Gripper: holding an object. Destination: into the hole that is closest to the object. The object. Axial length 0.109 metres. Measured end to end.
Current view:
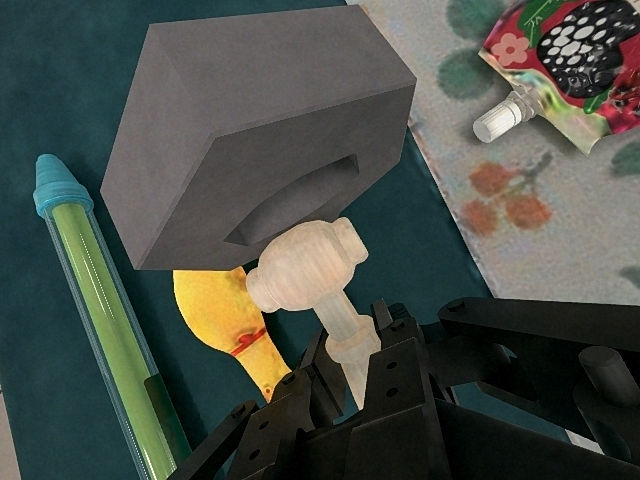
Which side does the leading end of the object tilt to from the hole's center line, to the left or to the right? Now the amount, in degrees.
1° left
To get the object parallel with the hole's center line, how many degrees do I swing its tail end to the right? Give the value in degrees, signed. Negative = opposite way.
-1
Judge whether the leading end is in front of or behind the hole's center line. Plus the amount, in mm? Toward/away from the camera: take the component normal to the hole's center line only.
12.8 mm behind
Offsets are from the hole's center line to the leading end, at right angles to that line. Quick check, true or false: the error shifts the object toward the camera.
False
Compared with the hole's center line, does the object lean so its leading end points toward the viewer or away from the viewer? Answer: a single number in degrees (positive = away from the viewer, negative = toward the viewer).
-21
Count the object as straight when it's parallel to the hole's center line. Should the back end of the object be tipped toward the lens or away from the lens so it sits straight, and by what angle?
Toward the lens, 21°
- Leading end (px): [286, 231]
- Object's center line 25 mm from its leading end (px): [318, 284]
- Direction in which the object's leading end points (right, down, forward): [-0.51, -0.84, -0.17]
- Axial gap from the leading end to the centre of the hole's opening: 2.9 mm
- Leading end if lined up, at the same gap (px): [299, 212]
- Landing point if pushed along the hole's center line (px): [282, 225]
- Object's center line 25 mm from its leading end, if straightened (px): [318, 288]
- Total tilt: 21°
